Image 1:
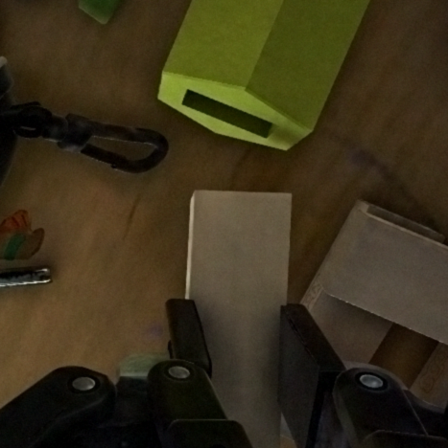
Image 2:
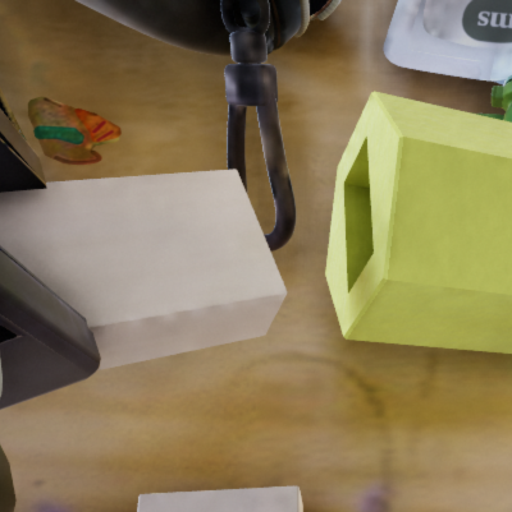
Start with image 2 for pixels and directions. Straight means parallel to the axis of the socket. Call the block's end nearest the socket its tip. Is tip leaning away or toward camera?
away
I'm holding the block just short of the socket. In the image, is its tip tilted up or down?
Up
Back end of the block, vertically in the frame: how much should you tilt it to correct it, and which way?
14°, up
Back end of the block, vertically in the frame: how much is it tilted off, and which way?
14°, down
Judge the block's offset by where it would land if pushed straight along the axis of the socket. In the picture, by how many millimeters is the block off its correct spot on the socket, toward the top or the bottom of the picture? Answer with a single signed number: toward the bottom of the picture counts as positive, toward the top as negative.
+9.1 mm
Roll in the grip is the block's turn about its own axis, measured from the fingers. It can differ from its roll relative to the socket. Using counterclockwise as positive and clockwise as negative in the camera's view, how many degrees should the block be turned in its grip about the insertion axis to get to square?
-4°
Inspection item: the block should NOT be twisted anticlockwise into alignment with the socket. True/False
True
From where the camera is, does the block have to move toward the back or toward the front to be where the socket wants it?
back
